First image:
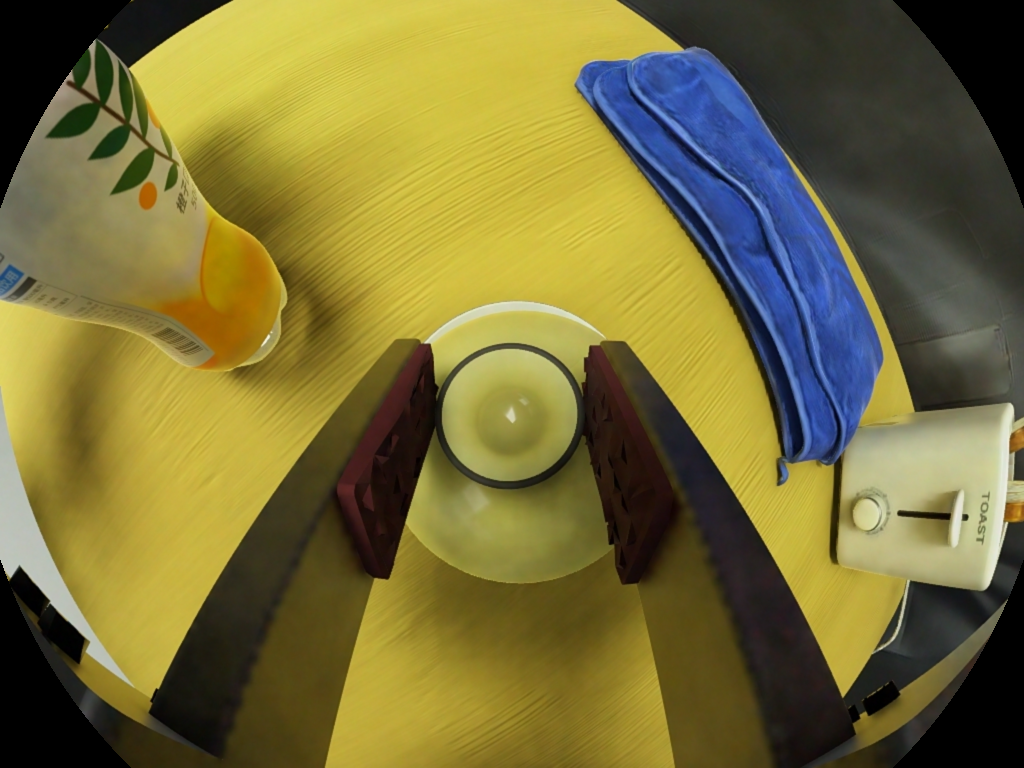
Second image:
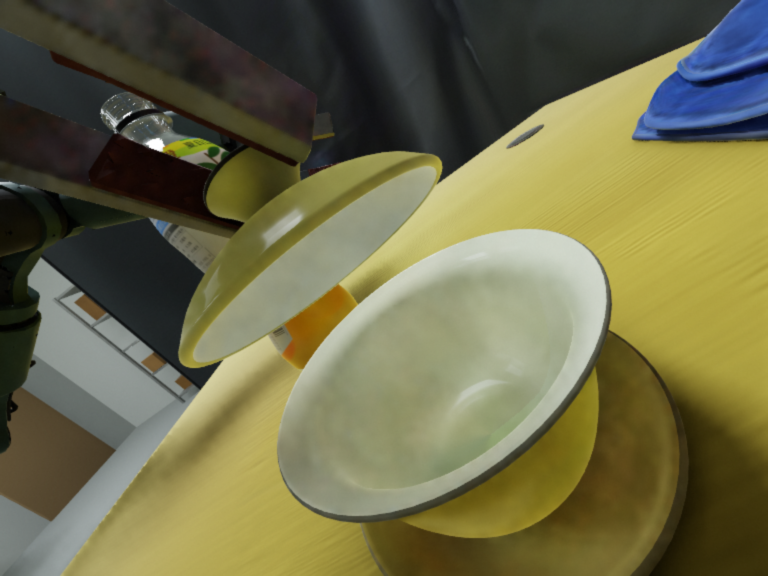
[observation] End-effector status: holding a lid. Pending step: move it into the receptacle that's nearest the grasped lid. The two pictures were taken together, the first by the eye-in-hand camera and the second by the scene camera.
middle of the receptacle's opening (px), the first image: [527, 430]
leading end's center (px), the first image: [518, 439]
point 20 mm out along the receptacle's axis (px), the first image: [543, 430]
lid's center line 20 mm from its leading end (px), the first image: [513, 424]
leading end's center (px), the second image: [330, 270]
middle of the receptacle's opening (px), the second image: [410, 327]
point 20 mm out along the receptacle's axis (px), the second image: [367, 271]
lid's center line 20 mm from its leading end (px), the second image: [281, 211]
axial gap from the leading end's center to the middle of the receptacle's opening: 25.2 mm
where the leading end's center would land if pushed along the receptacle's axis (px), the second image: [385, 337]
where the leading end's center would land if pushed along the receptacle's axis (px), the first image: [502, 437]
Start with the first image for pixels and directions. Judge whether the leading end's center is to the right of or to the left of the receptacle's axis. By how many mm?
8.3 mm left
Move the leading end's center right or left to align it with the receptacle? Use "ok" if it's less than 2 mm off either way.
right
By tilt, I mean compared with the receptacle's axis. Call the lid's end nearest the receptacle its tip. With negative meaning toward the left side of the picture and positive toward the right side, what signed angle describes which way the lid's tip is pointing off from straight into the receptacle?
+15.1°
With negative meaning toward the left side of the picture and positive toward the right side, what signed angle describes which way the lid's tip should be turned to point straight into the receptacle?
-15.1°
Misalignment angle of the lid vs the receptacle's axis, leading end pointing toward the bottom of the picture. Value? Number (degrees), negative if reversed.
10.8
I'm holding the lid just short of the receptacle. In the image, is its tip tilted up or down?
Down
